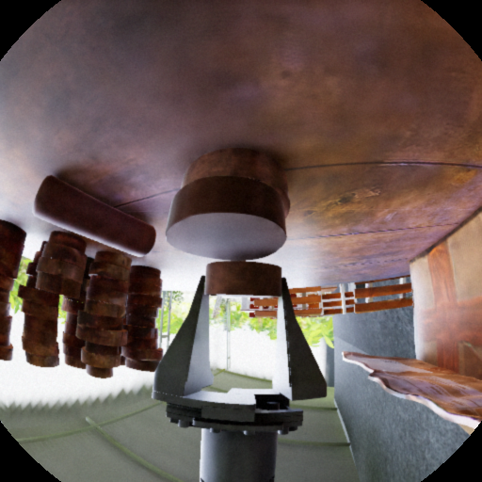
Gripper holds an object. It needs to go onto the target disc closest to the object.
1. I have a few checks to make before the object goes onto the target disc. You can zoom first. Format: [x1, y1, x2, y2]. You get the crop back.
[130, 160, 330, 360]
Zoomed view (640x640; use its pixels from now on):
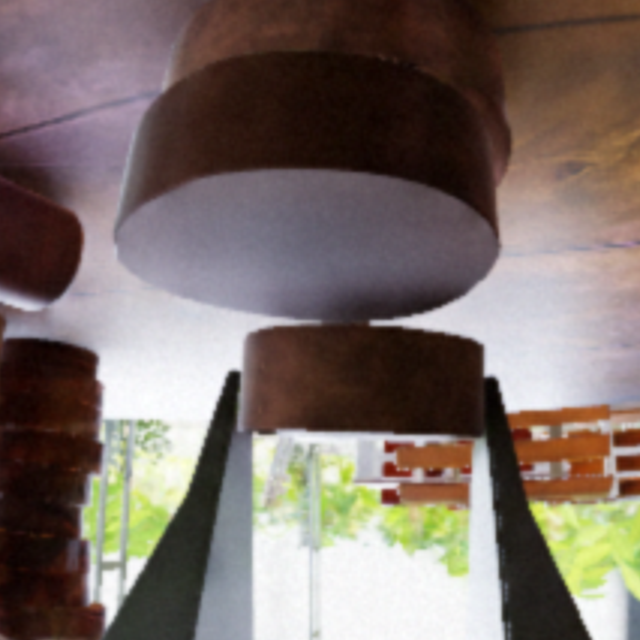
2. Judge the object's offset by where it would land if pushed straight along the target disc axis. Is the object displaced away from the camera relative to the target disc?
Yes
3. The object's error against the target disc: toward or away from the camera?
Away
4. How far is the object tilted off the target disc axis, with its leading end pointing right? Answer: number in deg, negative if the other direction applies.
+1
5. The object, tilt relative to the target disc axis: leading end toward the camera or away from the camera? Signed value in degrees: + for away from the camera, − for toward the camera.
-5
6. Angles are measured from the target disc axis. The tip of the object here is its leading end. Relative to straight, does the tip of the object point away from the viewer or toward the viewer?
toward
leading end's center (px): [362, 349]
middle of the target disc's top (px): [313, 267]
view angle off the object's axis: 81°
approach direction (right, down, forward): [0.01, -0.93, 0.36]
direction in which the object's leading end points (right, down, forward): [0.03, -0.96, 0.29]
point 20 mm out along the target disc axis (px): [309, 388]
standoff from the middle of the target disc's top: 0.0053 m
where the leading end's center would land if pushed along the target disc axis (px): [362, 325]
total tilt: 5°
